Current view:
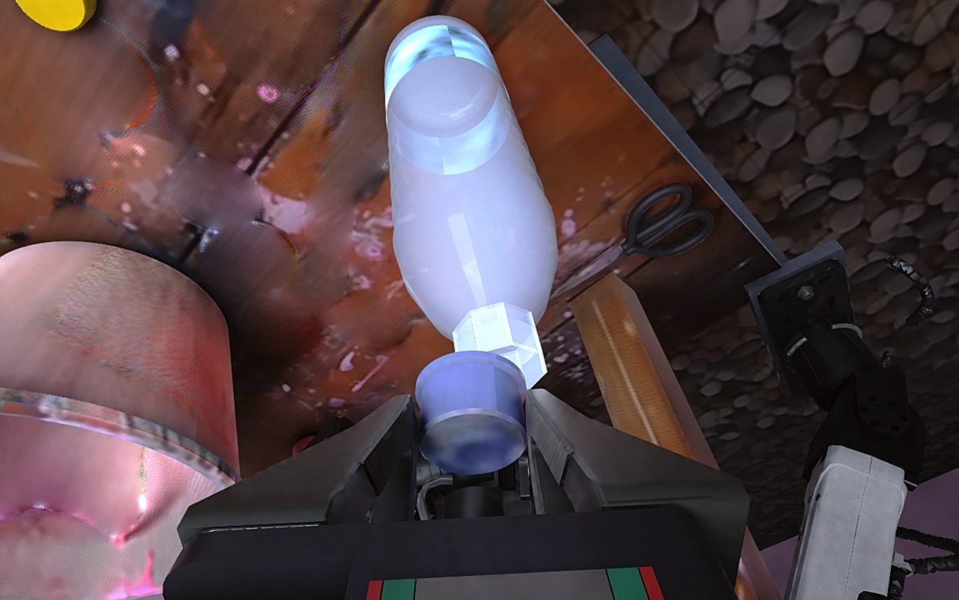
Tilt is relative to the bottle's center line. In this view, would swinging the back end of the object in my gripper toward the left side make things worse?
Yes
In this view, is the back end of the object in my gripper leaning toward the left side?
Yes
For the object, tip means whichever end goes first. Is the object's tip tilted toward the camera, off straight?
No.
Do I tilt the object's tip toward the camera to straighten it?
Yes.
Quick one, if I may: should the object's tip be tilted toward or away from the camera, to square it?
Toward
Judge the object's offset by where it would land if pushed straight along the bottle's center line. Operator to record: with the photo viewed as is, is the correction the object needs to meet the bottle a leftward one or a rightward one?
Rightward
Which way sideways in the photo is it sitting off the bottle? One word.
left
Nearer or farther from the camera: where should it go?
nearer
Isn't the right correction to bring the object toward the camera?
Yes
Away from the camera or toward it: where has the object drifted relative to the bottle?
Away from it
